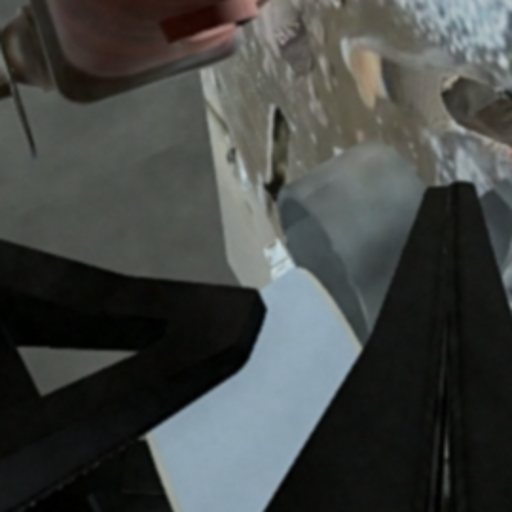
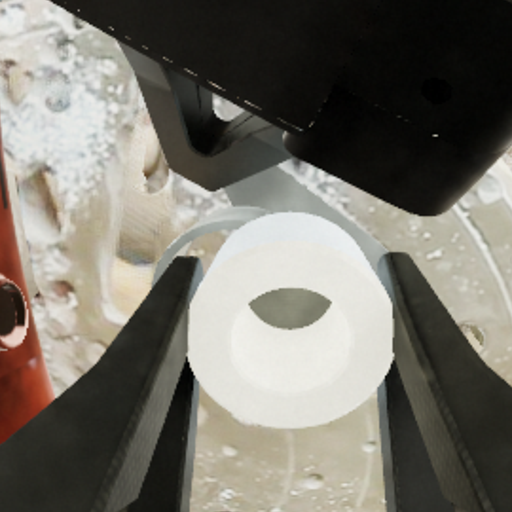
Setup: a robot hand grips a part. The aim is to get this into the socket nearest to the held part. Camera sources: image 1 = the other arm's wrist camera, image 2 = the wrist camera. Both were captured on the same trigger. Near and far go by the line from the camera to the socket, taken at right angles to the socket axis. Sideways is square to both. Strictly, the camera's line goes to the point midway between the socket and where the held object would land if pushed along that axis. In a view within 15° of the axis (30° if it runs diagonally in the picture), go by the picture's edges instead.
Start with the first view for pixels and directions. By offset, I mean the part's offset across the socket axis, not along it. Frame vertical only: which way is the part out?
Toward the bottom

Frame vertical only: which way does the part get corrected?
Toward the top

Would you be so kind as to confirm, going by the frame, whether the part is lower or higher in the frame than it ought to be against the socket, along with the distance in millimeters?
Lower, 12.7 mm

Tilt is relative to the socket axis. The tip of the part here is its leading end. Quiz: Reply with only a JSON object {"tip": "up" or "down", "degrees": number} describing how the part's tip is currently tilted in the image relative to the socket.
{"tip": "up", "degrees": 3}

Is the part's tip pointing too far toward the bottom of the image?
No

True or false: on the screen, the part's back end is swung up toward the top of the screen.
False
